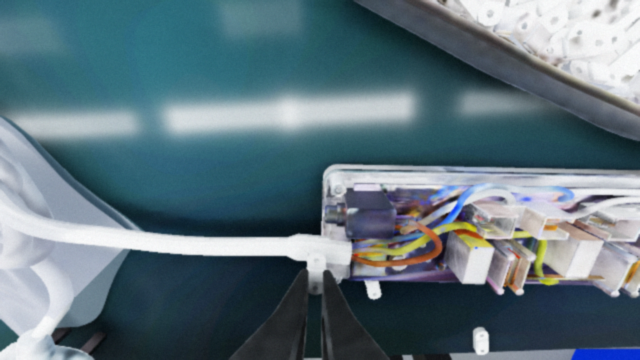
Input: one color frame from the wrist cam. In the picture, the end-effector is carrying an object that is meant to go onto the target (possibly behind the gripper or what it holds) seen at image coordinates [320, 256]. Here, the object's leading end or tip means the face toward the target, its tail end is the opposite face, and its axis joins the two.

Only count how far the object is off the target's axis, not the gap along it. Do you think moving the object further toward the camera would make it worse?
No

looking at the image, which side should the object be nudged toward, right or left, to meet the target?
right

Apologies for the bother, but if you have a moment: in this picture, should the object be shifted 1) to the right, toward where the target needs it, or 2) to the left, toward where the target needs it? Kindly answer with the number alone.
1
